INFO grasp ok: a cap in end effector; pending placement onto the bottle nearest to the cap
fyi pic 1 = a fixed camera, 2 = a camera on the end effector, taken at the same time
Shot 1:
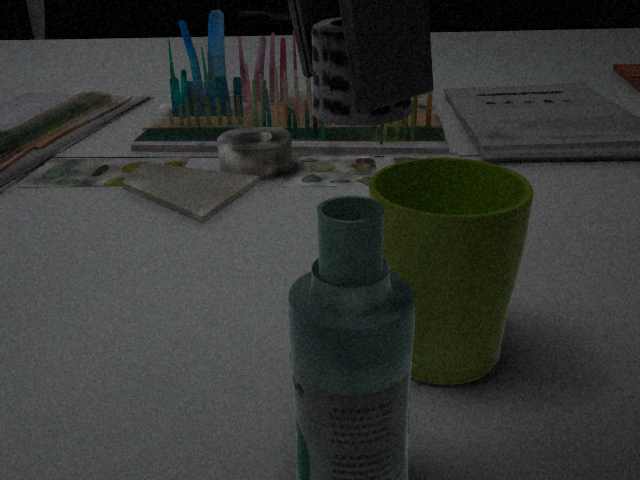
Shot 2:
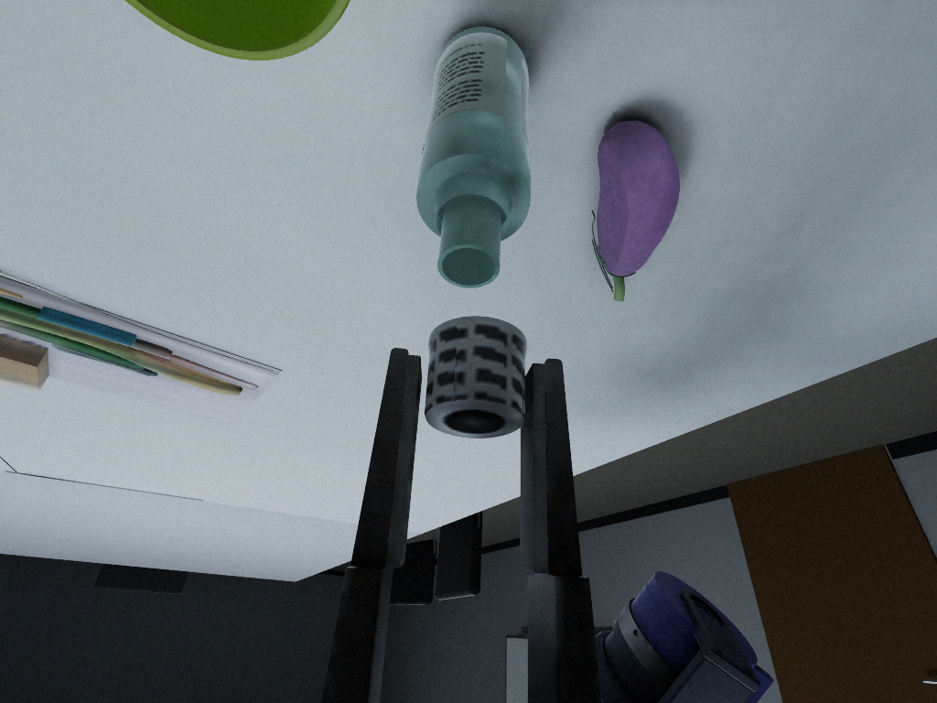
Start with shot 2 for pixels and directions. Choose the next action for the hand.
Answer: Shift the cap 4.0 mm left and 1.8 mm away from the camera. Then push it straight on.
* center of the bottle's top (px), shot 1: [350, 208]
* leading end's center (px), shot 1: [361, 110]
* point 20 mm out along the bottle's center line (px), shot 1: [349, 144]
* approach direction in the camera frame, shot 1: [0.03, 0.89, 0.45]
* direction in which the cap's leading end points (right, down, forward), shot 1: [0.04, 0.89, 0.46]
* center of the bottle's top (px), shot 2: [468, 267]
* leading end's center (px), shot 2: [477, 344]
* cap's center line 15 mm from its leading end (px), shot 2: [475, 393]
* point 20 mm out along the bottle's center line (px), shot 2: [465, 317]
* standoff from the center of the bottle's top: 30.4 mm
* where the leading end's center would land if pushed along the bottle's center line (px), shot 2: [481, 264]
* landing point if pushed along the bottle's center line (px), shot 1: [361, 212]

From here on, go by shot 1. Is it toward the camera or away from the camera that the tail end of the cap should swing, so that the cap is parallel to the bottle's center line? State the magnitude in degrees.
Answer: away, 1 degree

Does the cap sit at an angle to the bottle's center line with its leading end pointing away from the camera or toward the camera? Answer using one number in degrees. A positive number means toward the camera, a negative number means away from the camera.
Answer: -1
